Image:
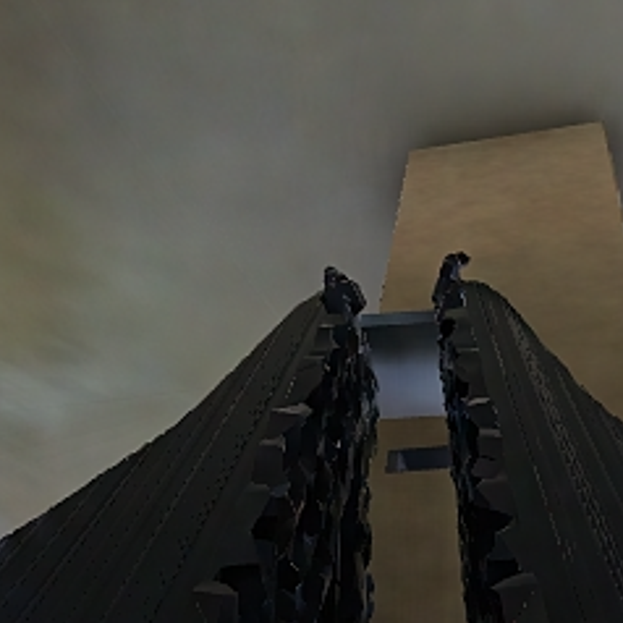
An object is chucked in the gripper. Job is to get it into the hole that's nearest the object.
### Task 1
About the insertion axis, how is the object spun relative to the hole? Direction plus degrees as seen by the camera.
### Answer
CCW 5°
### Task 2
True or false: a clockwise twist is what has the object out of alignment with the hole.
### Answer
False
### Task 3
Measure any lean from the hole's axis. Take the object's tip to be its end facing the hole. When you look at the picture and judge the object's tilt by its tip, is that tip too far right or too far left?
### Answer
The tip is too far left.
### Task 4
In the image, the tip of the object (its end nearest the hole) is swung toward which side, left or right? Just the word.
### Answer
left
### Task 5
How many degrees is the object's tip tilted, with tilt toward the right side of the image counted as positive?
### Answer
-3°
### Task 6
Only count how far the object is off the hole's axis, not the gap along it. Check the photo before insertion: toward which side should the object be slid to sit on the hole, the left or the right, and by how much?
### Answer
The right, 1.5 mm
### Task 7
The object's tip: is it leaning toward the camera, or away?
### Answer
away
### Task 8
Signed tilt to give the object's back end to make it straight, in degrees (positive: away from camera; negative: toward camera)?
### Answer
+27°
